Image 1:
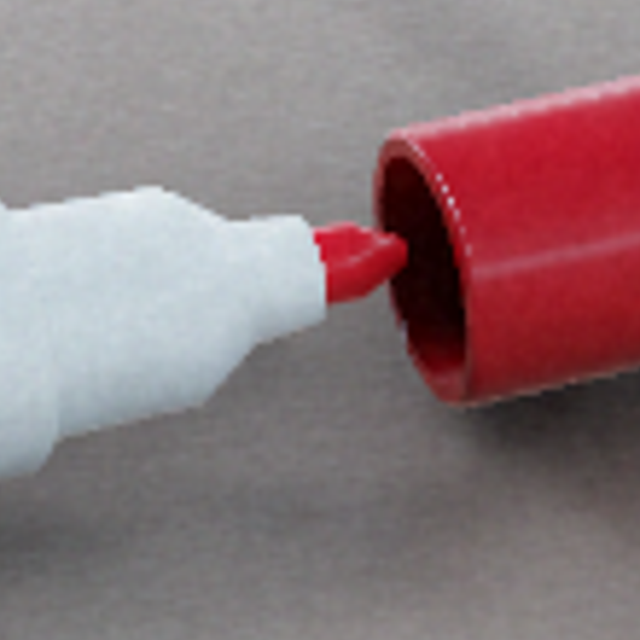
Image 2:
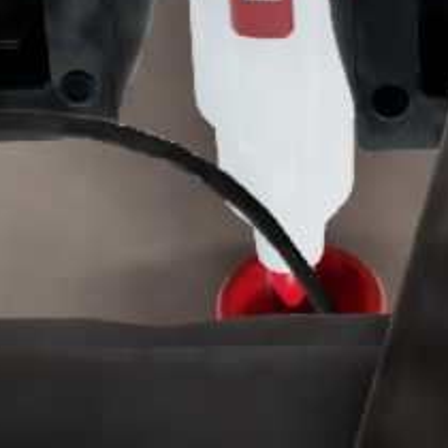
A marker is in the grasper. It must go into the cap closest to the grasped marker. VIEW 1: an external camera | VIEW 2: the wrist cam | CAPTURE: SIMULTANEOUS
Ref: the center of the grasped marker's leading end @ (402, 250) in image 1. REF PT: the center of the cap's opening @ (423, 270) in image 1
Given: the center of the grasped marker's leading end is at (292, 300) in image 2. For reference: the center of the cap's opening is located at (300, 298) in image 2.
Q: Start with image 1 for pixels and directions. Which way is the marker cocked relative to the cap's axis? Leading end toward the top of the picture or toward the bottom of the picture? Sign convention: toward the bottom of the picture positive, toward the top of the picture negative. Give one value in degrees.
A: 1

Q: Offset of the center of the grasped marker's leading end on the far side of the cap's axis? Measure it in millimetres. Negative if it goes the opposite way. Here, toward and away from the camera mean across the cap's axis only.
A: -1

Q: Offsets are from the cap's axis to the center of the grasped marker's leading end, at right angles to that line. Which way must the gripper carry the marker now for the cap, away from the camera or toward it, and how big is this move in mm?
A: Away from the camera, 1 mm.

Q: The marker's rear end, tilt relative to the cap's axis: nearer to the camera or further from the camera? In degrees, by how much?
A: 1° nearer

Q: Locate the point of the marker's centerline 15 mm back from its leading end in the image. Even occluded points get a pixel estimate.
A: (159, 300)

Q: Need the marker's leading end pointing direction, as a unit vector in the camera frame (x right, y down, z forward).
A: [0.90, -0.20, 0.38]

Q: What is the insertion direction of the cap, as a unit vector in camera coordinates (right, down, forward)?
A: [0.90, -0.23, 0.37]

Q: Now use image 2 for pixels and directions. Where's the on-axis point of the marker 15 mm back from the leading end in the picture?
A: (286, 172)

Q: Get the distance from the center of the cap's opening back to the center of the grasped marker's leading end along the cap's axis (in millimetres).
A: 1

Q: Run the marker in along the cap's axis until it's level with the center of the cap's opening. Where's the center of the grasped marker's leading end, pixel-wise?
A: (293, 311)

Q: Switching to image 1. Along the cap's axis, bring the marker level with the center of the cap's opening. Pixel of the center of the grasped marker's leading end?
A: (424, 245)

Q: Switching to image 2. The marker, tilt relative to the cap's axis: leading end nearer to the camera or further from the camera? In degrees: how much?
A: 2° further
